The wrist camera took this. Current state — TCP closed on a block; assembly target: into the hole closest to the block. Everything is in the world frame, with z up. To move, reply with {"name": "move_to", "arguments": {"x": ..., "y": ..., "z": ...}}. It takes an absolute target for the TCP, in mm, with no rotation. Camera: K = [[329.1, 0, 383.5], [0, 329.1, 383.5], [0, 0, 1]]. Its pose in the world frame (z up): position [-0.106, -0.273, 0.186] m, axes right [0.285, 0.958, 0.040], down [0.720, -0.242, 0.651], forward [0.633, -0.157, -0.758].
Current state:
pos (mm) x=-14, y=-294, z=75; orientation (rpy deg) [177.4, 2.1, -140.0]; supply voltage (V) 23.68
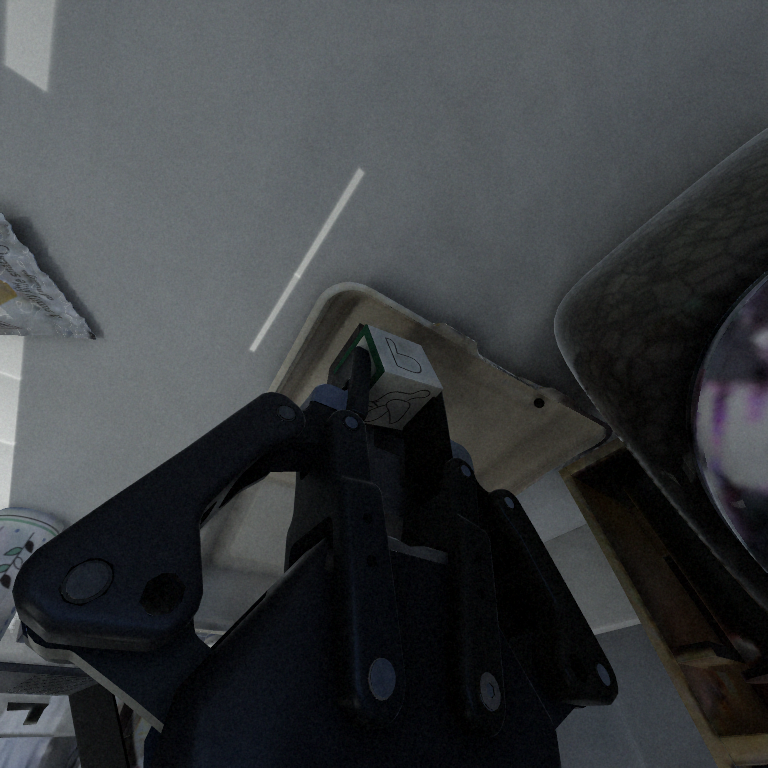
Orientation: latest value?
[177.4, 2.1, -140.0]
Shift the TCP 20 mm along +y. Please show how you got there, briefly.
Now at x=-14, y=-294, z=75
Move by x=0, y=20, z=0
x: -14 + 0 = -14
y: -294 + 20 = -274
z: 75 + 0 = 75
So: {"name": "move_to", "arguments": {"x": -14, "y": -274, "z": 75}}
